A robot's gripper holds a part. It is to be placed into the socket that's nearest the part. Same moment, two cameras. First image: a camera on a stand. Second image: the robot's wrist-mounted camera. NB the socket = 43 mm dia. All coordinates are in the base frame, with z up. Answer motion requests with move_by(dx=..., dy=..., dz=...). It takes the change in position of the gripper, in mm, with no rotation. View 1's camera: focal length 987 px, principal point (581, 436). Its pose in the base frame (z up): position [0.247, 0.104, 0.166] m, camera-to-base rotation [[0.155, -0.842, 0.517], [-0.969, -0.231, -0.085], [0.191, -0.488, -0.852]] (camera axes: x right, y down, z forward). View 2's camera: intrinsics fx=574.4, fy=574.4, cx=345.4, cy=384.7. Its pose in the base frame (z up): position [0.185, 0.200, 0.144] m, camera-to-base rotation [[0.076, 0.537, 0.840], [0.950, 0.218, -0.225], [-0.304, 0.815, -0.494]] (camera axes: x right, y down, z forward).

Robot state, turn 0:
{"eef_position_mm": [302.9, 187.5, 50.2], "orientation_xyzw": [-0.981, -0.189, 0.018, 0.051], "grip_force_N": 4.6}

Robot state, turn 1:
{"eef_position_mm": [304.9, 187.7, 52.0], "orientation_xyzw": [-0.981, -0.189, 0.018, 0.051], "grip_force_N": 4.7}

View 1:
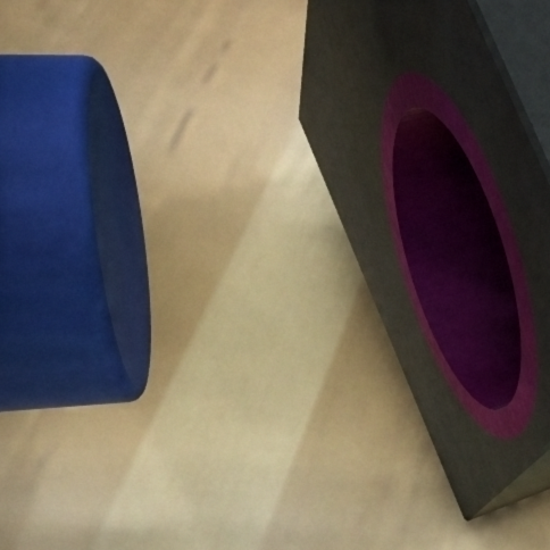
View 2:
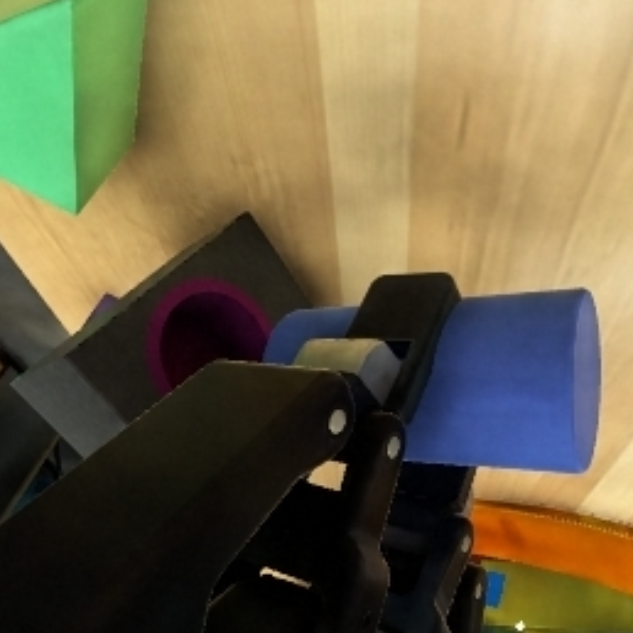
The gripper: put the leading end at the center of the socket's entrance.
move_by(dx=17.6, dy=-36.7, dz=-12.4)

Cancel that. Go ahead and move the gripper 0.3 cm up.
move_by(dx=0.0, dy=0.0, dz=3.0)
